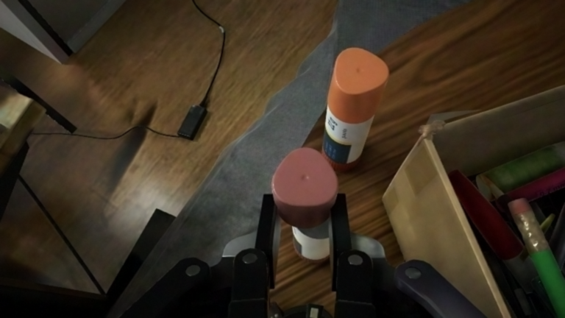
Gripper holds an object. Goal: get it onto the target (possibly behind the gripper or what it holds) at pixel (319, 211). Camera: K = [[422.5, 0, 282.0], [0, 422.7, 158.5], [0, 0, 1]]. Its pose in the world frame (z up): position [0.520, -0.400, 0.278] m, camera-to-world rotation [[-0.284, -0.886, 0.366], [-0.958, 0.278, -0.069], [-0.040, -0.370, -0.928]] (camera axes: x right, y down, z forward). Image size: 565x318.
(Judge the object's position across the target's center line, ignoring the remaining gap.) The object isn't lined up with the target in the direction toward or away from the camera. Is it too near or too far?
Too far

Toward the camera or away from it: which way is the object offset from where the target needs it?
Away

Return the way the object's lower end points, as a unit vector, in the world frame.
[-0.08, 0.03, -1.00]

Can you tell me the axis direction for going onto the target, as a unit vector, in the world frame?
[0.00, 0.00, -1.00]

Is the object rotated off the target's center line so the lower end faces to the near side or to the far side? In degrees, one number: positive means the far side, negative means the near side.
-5

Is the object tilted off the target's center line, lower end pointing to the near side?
yes

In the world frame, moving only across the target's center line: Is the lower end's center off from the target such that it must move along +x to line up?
no

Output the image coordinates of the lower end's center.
(304,199)

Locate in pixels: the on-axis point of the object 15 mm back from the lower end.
(304,186)

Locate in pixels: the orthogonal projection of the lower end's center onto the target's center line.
(320,203)

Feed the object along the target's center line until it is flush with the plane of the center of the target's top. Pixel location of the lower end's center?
(304,207)
